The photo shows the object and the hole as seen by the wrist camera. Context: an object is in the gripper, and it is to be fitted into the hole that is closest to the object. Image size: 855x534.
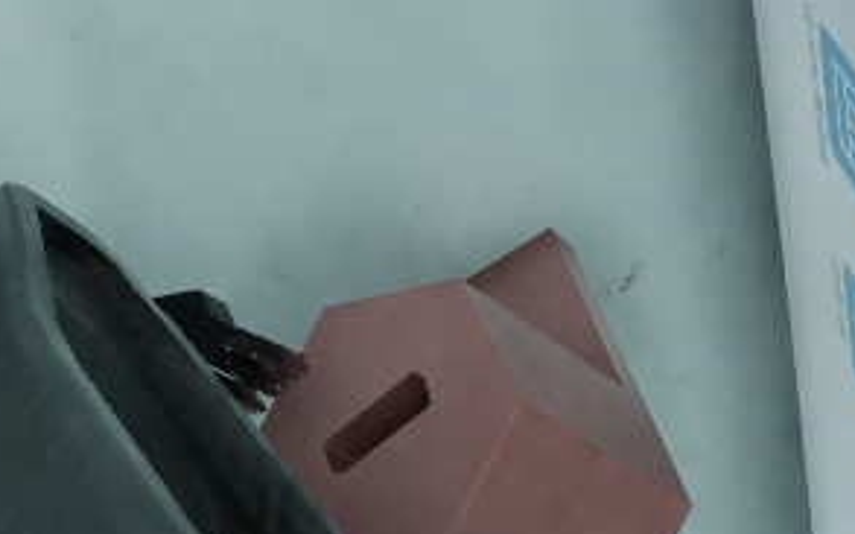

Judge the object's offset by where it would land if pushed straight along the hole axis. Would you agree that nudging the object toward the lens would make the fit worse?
No

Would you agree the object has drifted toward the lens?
No

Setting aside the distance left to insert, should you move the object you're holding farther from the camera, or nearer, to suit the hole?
Nearer
